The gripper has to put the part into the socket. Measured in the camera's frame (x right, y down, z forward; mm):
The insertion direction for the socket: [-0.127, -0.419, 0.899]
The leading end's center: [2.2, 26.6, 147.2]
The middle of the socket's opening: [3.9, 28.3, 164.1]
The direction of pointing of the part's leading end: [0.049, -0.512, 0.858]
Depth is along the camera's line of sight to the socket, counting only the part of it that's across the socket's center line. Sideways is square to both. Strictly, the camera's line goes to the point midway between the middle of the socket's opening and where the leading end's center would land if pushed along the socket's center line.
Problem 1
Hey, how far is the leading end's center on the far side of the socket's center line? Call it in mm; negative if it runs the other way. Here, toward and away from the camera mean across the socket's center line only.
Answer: -9
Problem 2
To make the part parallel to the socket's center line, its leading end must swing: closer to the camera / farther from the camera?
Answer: farther
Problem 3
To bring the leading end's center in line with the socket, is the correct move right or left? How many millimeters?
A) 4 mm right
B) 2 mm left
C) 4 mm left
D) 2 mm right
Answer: D
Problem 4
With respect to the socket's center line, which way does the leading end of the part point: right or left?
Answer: right
